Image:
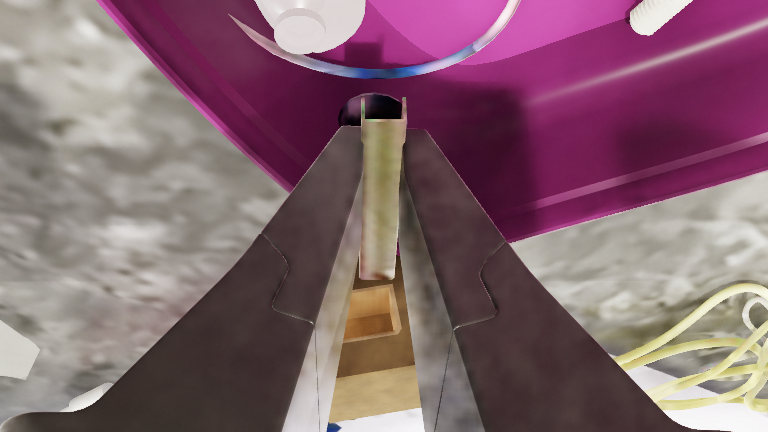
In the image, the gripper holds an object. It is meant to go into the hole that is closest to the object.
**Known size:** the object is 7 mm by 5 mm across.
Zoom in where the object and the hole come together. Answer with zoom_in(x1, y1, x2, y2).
zoom_in(290, 170, 520, 400)
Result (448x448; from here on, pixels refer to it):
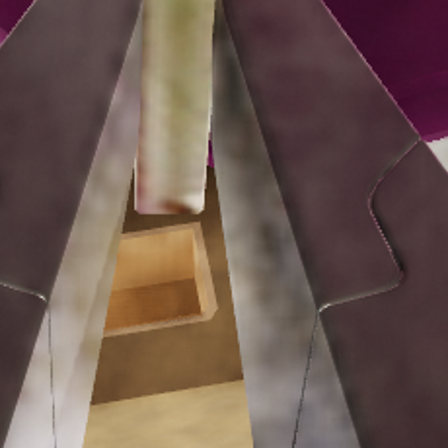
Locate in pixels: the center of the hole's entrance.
[143, 279]
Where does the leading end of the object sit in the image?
[168, 192]
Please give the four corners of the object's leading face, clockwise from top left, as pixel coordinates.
[134, 171], [202, 171], [203, 213], [134, 213]
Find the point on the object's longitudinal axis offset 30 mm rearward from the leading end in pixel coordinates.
[176, 19]
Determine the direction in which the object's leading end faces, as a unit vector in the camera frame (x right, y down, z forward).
[-0.03, 0.56, 0.83]
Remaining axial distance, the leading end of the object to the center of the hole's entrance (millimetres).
8 mm
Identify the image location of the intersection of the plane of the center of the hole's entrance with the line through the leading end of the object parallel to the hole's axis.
[170, 231]
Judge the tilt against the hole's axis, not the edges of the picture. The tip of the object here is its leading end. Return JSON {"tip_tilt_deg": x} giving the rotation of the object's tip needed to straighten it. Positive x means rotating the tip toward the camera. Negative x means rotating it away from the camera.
{"tip_tilt_deg": 2}
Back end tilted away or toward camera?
toward
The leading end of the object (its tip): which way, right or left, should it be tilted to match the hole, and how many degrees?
Right, 3°
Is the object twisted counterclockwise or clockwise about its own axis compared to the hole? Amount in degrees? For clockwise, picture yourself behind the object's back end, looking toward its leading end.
clockwise, 9 deg
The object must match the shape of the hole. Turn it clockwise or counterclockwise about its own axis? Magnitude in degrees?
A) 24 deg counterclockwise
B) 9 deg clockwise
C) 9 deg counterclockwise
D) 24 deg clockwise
C
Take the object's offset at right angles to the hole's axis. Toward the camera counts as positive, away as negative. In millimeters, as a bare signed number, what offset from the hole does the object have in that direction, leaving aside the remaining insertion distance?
-6
